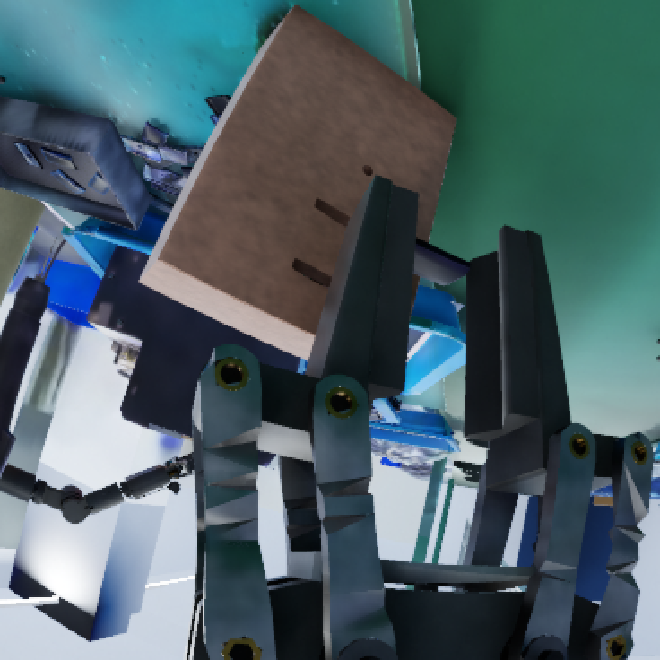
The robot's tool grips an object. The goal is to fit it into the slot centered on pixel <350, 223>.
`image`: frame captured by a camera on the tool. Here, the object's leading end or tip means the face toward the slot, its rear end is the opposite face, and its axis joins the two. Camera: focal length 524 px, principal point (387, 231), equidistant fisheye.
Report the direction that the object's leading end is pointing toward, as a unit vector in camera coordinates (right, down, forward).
[-0.49, 0.38, 0.78]
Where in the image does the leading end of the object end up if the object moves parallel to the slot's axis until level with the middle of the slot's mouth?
(372, 281)
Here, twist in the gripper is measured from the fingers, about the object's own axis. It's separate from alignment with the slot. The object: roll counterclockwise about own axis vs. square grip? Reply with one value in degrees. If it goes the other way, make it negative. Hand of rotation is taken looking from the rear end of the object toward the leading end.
-2.7
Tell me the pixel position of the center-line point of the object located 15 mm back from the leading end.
(435, 251)
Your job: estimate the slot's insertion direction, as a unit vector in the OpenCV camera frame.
[-0.58, 0.27, 0.77]
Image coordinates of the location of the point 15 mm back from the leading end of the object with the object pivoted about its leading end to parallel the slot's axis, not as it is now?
(440, 257)
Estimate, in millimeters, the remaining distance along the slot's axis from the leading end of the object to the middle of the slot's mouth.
19.7 mm
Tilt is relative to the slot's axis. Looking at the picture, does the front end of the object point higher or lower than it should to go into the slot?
lower
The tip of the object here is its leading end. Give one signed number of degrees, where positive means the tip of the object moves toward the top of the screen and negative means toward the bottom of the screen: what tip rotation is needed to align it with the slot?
8.3
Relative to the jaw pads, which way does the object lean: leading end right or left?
Left
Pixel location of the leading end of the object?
(408, 268)
